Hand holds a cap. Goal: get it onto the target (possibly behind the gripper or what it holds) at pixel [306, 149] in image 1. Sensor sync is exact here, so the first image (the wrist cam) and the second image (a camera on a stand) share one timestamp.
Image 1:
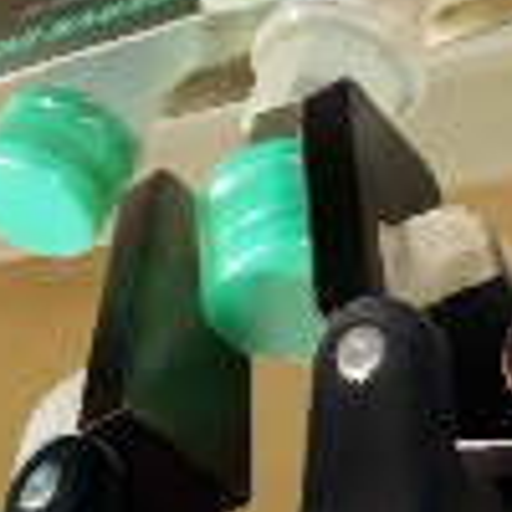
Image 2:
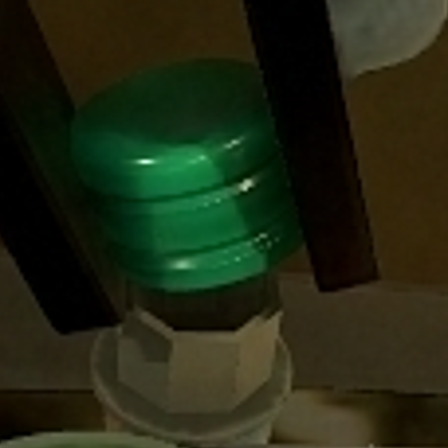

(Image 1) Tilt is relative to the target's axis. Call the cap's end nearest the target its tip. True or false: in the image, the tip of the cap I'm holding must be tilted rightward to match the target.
True
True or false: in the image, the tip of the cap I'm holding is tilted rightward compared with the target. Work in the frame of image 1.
False
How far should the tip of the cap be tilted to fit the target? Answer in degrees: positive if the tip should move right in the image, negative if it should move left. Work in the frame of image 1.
+22°
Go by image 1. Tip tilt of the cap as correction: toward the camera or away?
As correction, the tip should be tilted 6° toward the camera.
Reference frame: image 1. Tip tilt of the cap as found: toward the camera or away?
As found, the tip is tilted 6° away from the camera.
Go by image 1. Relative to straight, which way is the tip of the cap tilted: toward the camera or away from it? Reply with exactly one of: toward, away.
away
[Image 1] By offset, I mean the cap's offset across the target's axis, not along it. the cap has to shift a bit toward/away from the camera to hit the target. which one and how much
toward, 3 mm
